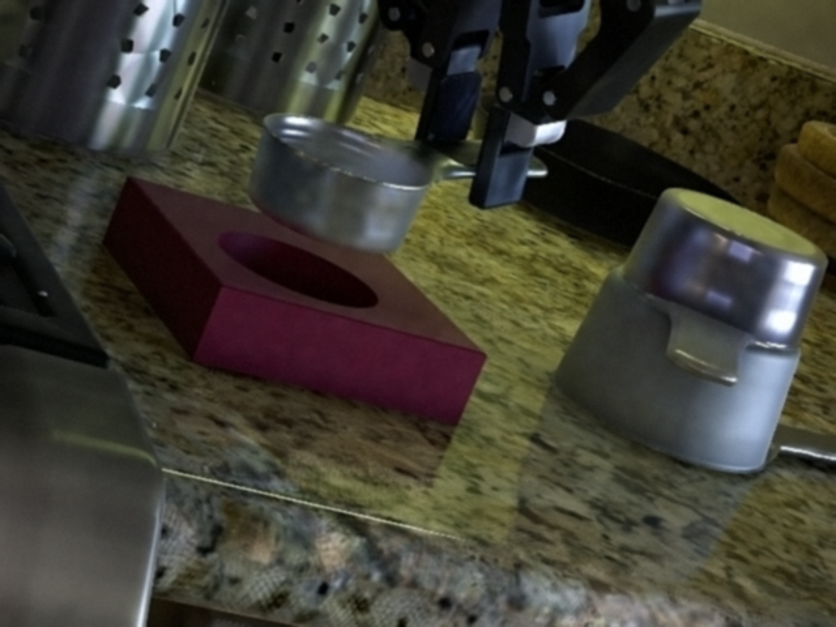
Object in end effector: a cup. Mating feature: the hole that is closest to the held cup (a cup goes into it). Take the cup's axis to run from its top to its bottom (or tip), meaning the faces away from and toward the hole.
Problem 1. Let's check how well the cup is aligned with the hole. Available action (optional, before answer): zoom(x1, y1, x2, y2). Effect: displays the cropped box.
zoom(210, 110, 490, 390)
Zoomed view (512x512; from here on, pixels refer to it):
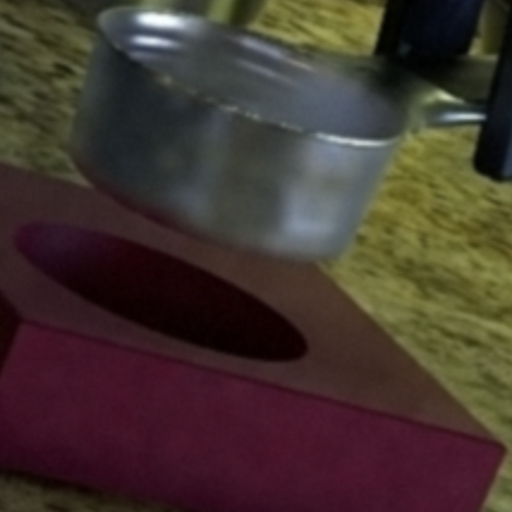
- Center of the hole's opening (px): (160, 290)
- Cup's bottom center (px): (206, 202)
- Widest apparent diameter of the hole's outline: 319 px
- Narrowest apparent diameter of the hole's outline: 76 px
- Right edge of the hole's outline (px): (307, 350)
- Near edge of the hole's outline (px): (145, 327)
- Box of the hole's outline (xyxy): [12, 222, 307, 361]
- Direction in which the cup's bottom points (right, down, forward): [-0.34, 0.89, 0.29]
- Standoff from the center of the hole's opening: 18 mm
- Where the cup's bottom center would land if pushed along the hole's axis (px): (170, 289)
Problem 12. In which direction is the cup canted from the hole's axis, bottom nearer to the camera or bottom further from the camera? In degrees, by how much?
3 degrees further
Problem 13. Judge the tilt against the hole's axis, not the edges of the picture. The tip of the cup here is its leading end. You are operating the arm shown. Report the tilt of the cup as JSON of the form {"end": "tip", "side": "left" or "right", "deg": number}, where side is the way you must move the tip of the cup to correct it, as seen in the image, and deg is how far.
{"end": "tip", "side": "left", "deg": 2}
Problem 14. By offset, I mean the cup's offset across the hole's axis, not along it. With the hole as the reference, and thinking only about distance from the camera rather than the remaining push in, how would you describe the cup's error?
Further from the camera than the target
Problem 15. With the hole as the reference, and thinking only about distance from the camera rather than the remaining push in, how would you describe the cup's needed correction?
Closer to the camera
